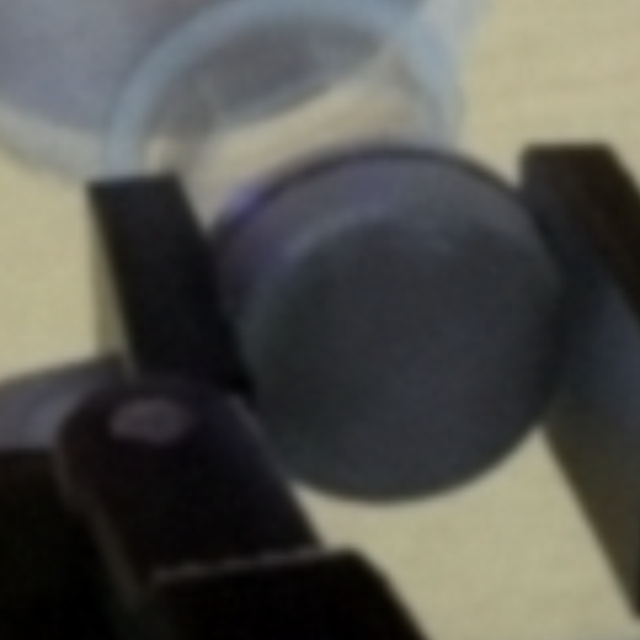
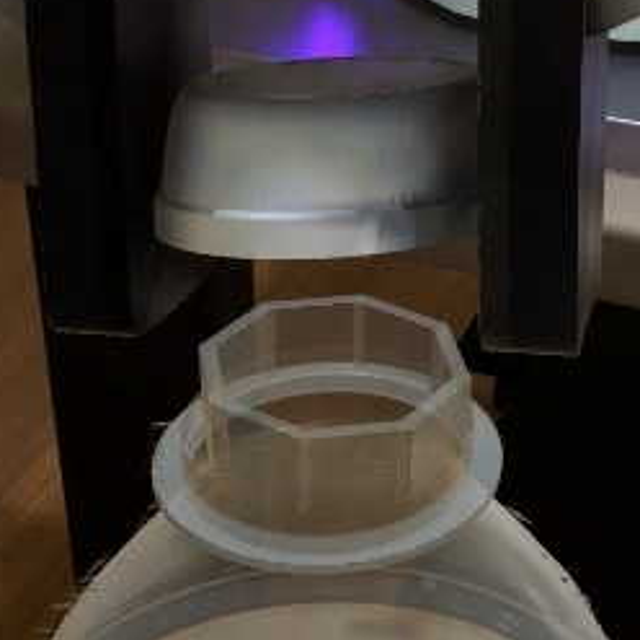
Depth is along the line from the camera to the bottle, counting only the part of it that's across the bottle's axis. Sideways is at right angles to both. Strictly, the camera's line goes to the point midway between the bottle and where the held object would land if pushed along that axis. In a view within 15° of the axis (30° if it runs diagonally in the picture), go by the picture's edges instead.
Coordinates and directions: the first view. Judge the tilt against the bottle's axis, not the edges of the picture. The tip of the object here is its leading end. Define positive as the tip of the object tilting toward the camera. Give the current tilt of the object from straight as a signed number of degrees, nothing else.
-15.7
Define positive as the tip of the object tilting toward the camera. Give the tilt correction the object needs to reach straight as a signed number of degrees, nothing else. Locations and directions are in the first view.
15.7
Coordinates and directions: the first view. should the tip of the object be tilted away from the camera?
no
